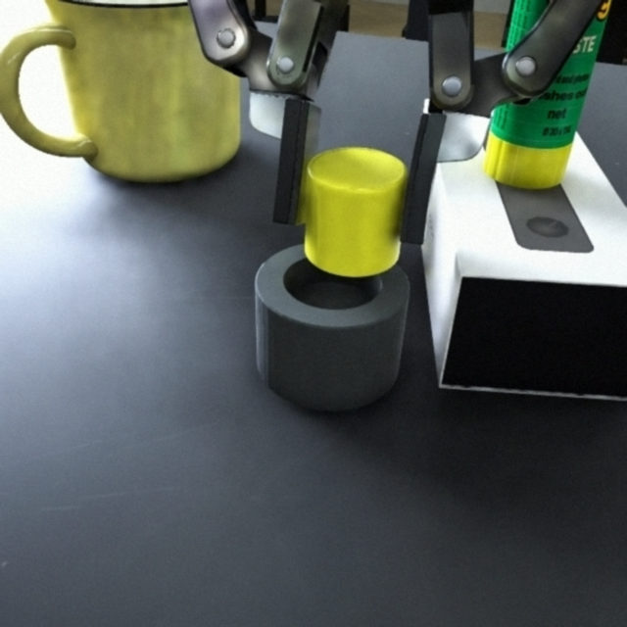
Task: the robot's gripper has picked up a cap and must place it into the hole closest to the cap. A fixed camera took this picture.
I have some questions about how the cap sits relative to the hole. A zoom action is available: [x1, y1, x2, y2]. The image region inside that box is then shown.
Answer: [260, 90, 470, 300]
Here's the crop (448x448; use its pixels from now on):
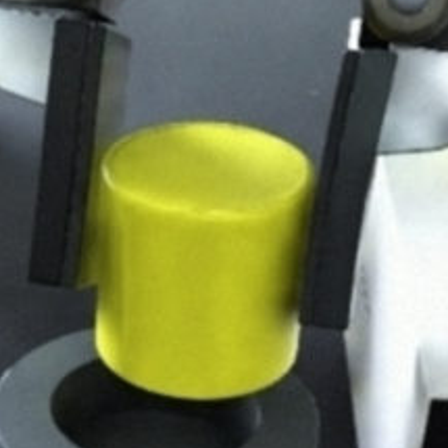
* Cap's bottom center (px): (196, 342)
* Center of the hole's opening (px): (155, 406)
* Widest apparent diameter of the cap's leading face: 200 px
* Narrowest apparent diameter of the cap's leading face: 107 px
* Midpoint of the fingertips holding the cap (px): (192, 307)
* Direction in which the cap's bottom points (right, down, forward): [-0.02, 0.79, 0.61]
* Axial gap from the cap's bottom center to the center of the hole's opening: 6.8 mm
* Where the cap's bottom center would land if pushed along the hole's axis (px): (193, 380)
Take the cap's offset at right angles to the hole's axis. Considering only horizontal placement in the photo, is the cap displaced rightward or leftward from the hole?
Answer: It's displaced rightward.
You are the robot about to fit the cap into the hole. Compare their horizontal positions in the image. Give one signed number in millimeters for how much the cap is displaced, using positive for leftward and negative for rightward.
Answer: -5.5 mm
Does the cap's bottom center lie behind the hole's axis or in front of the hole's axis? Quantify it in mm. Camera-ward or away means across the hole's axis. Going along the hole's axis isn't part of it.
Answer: Behind, 7.7 mm
